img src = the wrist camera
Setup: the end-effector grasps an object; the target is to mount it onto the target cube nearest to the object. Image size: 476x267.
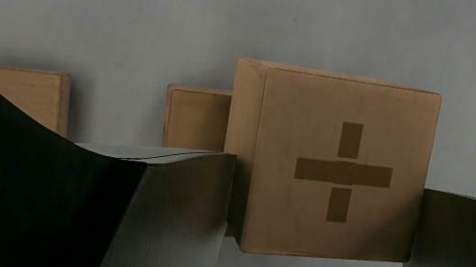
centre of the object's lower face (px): x=297, y=138
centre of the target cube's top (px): x=237, y=168
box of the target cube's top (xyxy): [154, 87, 316, 242]
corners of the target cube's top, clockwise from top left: x=170, y=87, x=316, y=105, x=297, y=242, x=154, y=234
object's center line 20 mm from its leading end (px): x=326, y=159
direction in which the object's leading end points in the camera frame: [-0.28, -0.19, 0.94]
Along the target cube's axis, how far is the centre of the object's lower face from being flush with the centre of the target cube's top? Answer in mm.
Unclear when looking along the axis: roughly 0 to 13 mm. A side view would help.
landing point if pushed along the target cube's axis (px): x=294, y=136
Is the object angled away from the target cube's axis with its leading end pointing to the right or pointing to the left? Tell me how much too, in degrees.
1° left
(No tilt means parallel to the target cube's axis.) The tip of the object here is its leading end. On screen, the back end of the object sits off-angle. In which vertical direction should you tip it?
Up
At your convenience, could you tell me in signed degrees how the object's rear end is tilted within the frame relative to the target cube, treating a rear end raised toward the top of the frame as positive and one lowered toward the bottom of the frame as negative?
-3°
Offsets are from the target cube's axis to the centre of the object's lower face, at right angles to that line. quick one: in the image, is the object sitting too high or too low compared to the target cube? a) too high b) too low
a
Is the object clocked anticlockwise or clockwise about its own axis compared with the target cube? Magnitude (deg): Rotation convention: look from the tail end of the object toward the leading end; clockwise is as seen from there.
1° clockwise
